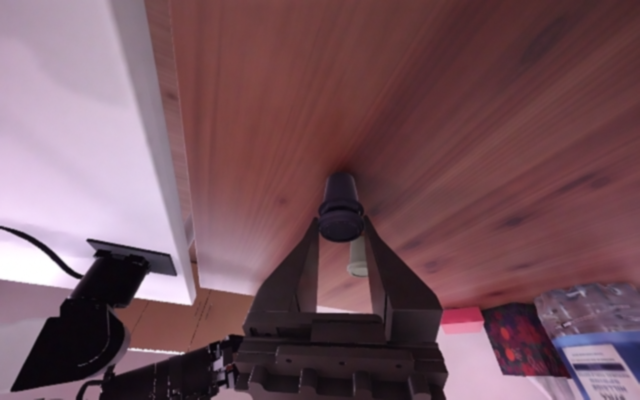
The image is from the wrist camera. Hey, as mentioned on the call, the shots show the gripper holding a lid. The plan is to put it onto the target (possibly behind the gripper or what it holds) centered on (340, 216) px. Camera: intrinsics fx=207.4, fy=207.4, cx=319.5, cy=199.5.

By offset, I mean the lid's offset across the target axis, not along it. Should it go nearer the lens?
Yes
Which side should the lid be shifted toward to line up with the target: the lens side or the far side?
the lens side
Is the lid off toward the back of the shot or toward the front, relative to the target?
Toward the back
